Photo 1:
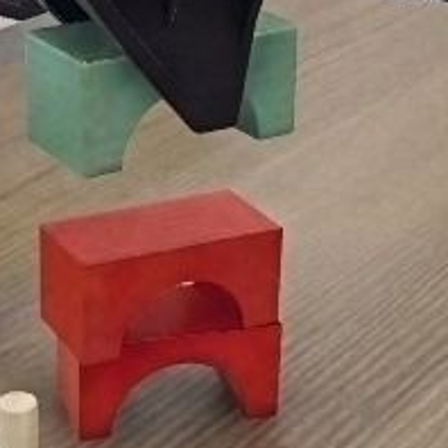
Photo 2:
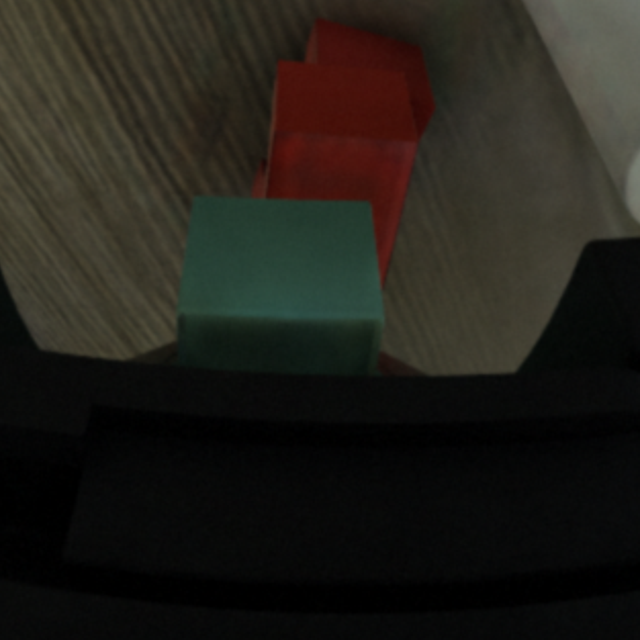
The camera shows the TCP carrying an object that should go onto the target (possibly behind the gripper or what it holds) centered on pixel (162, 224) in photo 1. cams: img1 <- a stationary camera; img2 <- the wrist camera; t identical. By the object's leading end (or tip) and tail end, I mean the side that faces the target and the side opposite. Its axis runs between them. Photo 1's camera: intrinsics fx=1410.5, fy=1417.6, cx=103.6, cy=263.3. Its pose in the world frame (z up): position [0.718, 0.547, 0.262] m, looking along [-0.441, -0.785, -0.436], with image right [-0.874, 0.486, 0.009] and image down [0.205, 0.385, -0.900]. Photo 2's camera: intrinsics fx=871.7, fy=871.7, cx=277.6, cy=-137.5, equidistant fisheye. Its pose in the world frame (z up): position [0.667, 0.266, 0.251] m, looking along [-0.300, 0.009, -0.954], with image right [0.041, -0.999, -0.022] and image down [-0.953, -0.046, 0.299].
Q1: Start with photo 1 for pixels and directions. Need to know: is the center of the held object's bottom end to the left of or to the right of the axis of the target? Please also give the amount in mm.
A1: Left, 0.8 mm

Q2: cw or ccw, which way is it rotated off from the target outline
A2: ccw

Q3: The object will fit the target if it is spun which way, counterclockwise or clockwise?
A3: clockwise

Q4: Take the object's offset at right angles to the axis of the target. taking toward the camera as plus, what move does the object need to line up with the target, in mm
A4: -13.1 mm

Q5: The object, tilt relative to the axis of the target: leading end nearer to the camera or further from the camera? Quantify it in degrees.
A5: 0°
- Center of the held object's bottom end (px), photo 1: x=161, y=137
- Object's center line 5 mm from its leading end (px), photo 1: x=161, y=118
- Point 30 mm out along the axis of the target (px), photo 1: x=165, y=118
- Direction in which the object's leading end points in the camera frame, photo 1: [0.01, 0.90, 0.43]
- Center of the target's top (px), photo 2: x=327, y=245
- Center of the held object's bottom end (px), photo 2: x=276, y=318
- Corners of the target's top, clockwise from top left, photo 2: x=272, y=130, x=421, y=142, x=372, y=337, x=246, y=328
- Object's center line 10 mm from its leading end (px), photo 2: x=275, y=358
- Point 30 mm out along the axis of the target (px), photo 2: x=331, y=346
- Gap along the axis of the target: 29.8 mm
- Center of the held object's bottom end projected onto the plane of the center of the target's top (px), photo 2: x=279, y=218
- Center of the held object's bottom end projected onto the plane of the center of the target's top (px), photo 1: x=158, y=245
